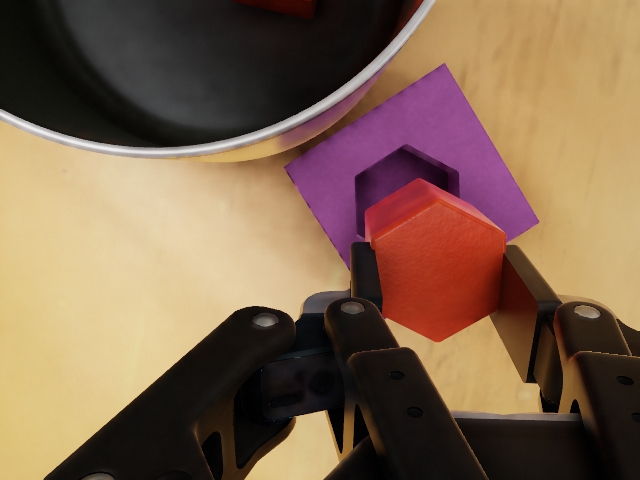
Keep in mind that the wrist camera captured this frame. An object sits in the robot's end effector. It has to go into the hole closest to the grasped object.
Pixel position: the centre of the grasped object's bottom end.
[418, 238]
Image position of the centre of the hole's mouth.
[407, 204]
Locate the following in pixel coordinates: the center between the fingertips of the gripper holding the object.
[432, 271]
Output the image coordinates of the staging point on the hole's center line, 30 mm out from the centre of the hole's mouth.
[424, 208]
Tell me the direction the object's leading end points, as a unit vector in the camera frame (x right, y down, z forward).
[0.03, -0.25, 0.97]
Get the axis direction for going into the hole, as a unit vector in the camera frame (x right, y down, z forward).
[-0.01, -0.11, 0.99]
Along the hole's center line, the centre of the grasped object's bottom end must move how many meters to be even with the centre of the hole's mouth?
Can't tell exactly when looking along the axis: probably 0.0000 to 0.0200 m. A side view would settle it.
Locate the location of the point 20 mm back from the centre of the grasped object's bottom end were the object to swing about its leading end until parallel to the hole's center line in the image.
[430, 244]
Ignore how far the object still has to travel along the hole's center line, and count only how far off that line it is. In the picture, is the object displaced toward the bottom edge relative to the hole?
Yes
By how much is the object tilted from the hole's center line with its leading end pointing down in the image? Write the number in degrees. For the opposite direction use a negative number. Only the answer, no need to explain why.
-9
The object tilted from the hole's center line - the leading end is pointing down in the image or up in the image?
up
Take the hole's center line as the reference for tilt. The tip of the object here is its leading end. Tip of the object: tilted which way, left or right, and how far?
2° to the right
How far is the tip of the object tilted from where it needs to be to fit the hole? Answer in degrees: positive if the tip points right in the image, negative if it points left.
+2°
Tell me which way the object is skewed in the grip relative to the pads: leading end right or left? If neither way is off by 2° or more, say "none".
none
